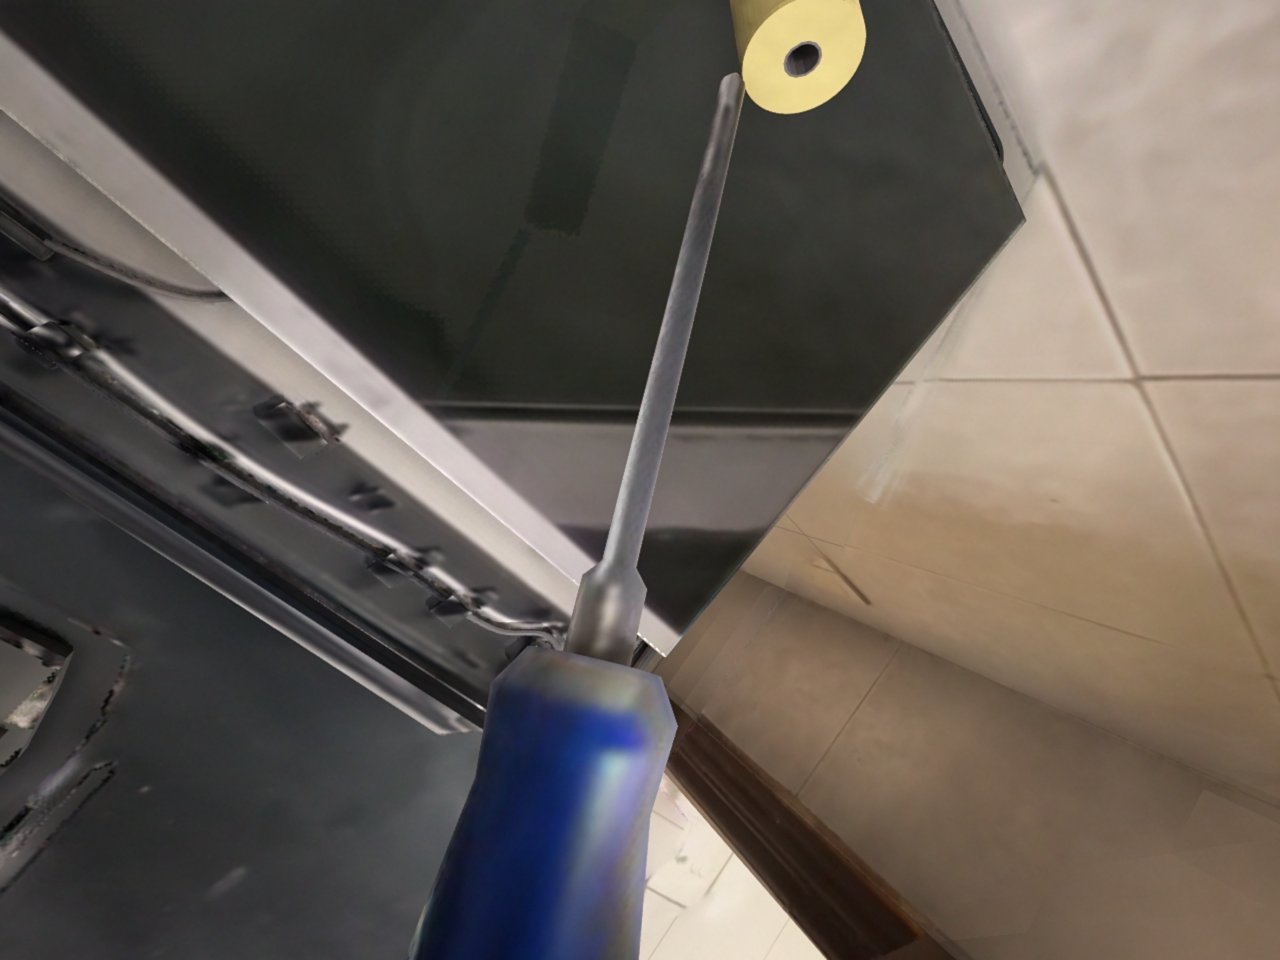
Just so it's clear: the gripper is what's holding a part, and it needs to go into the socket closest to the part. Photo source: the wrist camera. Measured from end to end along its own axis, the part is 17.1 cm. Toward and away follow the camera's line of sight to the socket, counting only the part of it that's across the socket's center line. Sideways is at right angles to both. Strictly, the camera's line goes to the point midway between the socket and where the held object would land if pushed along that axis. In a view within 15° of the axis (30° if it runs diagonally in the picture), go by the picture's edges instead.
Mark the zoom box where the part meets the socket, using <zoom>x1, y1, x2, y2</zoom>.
<zoom>570, 0, 870, 300</zoom>
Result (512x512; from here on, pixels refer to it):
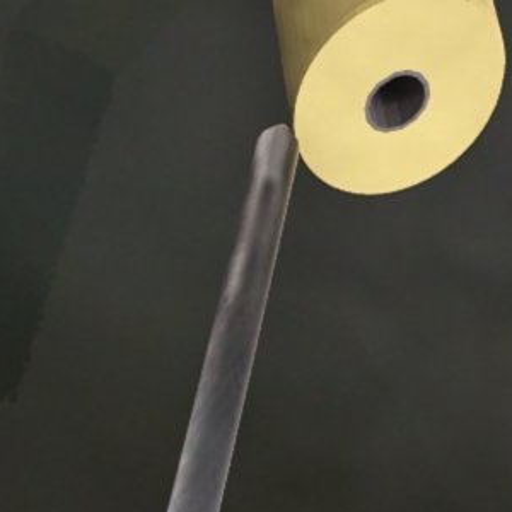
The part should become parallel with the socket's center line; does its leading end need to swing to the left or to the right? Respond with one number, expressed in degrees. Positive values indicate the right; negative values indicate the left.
-14
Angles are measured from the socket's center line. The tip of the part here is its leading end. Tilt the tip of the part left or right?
Left
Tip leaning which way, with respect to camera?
Away from the camera.
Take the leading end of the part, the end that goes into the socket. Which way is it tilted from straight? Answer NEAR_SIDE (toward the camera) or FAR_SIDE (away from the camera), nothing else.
FAR_SIDE
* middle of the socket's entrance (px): (396, 102)
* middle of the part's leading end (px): (282, 124)
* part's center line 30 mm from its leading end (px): (224, 393)
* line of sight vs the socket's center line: 39 degrees
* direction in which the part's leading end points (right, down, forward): [0.20, -0.92, 0.34]
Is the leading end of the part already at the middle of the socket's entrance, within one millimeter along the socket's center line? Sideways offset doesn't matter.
yes
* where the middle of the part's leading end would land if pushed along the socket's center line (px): (281, 117)
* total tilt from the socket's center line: 15 degrees
